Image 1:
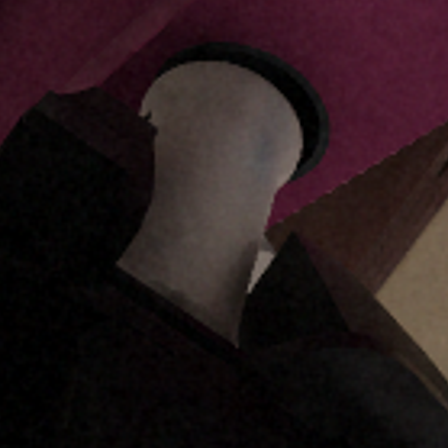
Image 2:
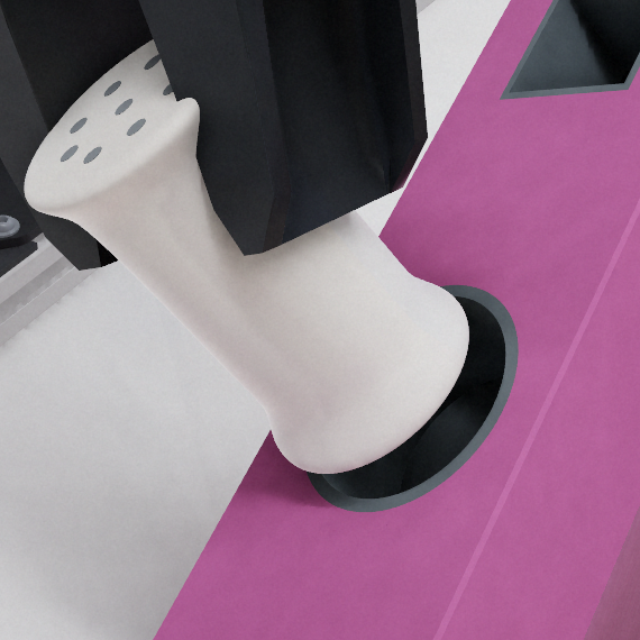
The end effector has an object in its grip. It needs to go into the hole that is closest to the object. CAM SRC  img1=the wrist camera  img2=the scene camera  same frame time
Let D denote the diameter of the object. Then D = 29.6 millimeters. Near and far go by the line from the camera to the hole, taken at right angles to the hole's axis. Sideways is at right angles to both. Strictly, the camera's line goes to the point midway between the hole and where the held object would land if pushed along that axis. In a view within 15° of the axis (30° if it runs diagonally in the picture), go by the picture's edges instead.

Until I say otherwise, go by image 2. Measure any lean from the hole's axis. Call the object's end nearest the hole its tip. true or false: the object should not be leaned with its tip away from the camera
false
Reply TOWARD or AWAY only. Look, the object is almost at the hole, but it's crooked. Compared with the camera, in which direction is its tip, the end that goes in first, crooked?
TOWARD
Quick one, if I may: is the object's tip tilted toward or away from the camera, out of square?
Toward
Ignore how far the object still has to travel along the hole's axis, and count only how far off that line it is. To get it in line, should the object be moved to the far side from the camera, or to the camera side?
To the camera side, 1 mm.
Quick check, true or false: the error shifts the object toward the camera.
False
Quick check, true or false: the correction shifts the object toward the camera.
True
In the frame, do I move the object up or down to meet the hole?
up
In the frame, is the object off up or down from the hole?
down
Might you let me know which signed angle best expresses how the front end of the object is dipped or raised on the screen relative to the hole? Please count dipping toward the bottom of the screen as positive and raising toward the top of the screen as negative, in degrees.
+5°
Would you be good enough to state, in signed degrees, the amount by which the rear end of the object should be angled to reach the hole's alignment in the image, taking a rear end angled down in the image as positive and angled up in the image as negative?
+5°
